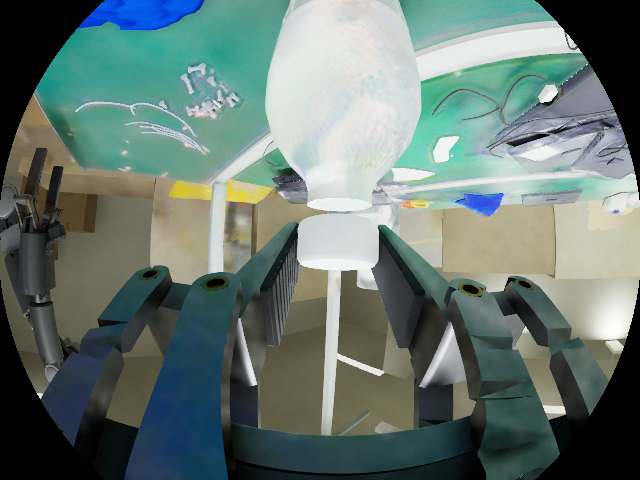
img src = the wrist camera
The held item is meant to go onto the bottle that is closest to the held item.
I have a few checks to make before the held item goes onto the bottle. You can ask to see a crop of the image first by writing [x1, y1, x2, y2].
[250, 150, 380, 280]
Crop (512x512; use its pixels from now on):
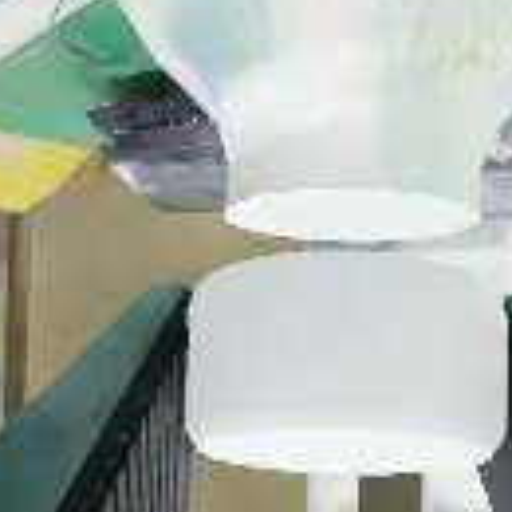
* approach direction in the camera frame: [0.03, -1.00, 0.05]
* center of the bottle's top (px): [351, 218]
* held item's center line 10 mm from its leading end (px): [346, 392]
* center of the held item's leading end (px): [348, 306]
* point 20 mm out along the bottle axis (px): [348, 388]
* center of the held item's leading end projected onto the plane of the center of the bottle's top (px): [349, 213]
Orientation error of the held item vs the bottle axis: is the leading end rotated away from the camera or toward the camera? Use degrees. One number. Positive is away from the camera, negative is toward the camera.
12
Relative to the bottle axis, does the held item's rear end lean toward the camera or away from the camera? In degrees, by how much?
12° toward
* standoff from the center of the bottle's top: 10.8 mm
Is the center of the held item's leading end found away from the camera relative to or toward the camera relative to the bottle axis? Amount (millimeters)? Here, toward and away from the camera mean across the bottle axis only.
Can't tell exactly from this view: somewhere between 6.0 mm toward and 4.0 mm away. I'd look again from closer, or from another side.
